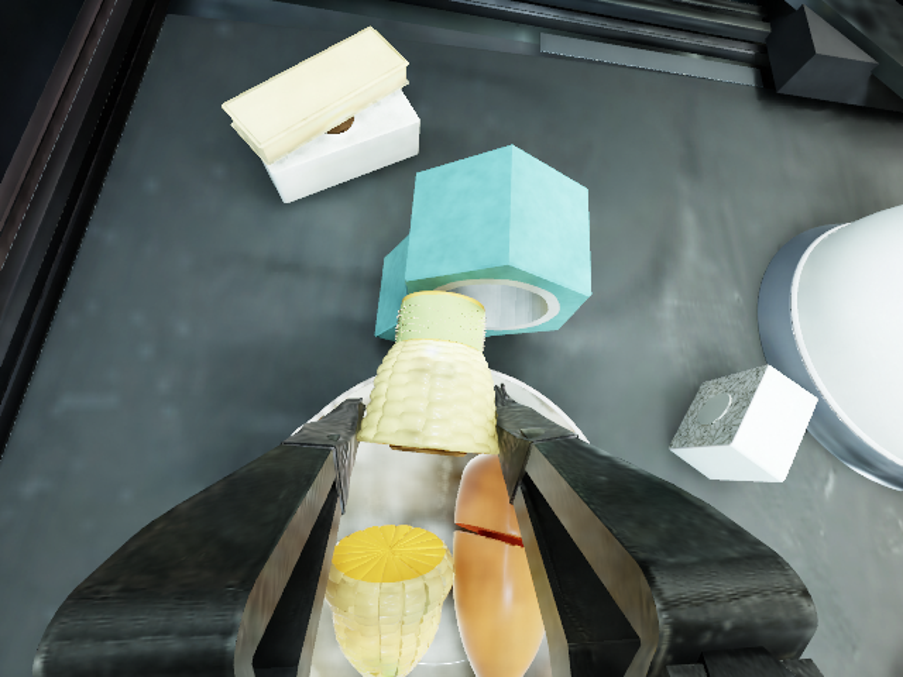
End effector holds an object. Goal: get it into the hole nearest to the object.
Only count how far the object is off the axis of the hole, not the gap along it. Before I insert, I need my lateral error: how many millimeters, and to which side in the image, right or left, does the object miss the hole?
14.3 mm, left

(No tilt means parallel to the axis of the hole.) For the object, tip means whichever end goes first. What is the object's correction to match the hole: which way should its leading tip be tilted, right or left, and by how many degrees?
Left, 2 degrees

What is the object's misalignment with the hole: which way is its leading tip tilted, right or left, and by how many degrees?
Right, 2 degrees

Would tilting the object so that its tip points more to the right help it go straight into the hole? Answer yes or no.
no

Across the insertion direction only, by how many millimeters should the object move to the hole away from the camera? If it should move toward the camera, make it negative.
+5.0 mm

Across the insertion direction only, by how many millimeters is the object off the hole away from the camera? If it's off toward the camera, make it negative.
-5.0 mm

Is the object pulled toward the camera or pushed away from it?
pulled

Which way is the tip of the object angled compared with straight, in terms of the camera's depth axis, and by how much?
Toward the camera, 2°
